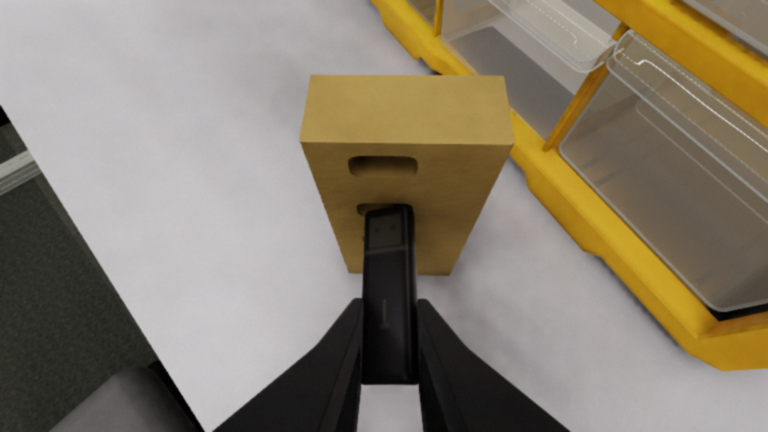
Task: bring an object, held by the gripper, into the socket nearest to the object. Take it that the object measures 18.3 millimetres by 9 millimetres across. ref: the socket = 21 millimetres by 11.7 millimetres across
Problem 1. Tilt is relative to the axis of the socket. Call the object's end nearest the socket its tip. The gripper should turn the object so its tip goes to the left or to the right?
So the tip goes to the right.
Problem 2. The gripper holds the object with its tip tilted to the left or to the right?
The tip is tilted to the left.
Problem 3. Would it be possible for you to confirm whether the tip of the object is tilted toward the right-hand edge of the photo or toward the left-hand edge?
It is tilted toward the left-hand edge.
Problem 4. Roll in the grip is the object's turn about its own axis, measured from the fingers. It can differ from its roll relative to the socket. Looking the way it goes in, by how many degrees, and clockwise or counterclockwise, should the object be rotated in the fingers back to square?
It should be rotated 21° clockwise back to square.
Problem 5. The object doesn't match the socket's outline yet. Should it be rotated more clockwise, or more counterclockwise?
It should be rotated more clockwise.
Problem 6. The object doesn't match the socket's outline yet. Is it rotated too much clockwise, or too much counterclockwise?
It's rotated too much counterclockwise.
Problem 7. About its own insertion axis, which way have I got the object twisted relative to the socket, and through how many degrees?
Counterclockwise, through 20 degrees.
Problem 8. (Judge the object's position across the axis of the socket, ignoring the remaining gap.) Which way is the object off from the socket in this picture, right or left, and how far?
Right, 2 mm
